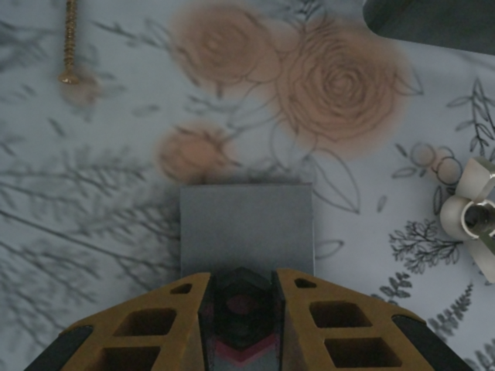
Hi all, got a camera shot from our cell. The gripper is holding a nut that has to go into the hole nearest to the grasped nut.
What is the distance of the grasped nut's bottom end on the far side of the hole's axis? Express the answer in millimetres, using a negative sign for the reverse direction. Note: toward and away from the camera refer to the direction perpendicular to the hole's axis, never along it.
-8
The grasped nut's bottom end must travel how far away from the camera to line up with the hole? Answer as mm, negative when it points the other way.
8
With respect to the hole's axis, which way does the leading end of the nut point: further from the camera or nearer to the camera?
Nearer
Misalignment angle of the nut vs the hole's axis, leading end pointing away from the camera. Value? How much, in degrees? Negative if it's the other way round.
-7
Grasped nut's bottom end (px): [242, 296]
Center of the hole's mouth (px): [239, 322]
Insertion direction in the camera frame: [0.00, 0.01, 1.00]
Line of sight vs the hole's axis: 22°
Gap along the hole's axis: 1 mm
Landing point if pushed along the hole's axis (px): [242, 295]
